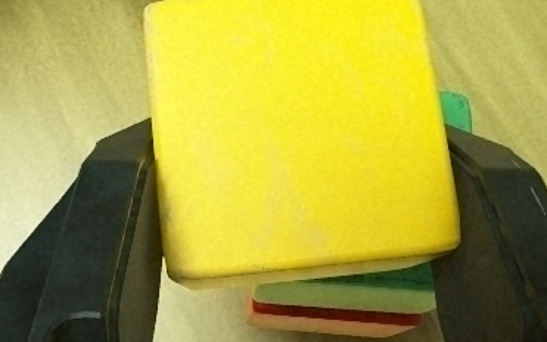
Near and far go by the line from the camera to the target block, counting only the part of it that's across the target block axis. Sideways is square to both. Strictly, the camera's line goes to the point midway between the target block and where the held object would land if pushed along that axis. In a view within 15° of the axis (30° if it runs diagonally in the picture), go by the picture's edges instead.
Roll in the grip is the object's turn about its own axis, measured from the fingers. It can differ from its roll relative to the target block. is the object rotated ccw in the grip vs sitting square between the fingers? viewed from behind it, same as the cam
yes
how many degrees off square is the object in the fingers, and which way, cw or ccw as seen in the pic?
8° ccw
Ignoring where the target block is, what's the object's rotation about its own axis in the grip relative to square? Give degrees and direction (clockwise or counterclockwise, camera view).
8° counterclockwise
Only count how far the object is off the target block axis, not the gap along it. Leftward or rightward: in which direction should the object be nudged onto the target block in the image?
Rightward
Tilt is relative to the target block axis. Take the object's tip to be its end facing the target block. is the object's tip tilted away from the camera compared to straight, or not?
yes
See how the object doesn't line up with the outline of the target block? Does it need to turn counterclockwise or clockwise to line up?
clockwise
